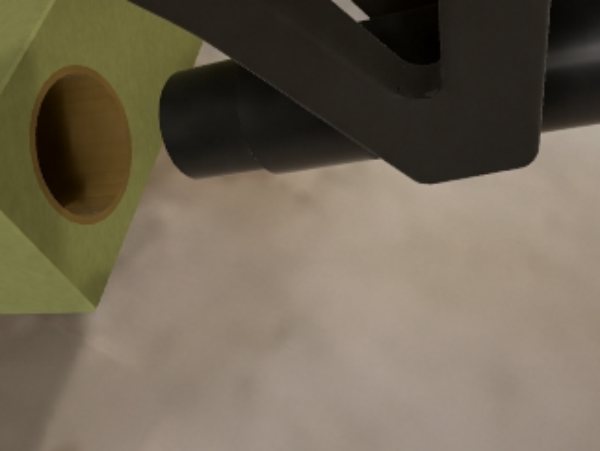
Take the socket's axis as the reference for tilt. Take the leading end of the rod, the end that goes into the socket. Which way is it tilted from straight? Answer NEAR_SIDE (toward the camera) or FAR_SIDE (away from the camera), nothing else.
FAR_SIDE
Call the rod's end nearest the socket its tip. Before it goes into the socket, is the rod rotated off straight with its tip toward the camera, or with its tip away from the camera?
It's rotated with its tip away from the camera.
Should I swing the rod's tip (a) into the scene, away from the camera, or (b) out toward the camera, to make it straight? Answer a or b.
b
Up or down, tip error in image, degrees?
Down 4°
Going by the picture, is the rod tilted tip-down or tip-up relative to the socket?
tip-down
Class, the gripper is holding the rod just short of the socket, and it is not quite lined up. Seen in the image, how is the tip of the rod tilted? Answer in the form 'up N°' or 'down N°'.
down 4°
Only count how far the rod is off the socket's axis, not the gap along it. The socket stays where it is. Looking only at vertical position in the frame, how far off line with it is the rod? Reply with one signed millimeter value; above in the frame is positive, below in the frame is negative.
+1 mm
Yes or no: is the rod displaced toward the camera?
No
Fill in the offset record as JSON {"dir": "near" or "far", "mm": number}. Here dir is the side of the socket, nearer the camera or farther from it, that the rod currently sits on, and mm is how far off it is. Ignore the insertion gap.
{"dir": "far", "mm": 4}
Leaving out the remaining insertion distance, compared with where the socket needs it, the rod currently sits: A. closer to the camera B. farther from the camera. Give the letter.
B
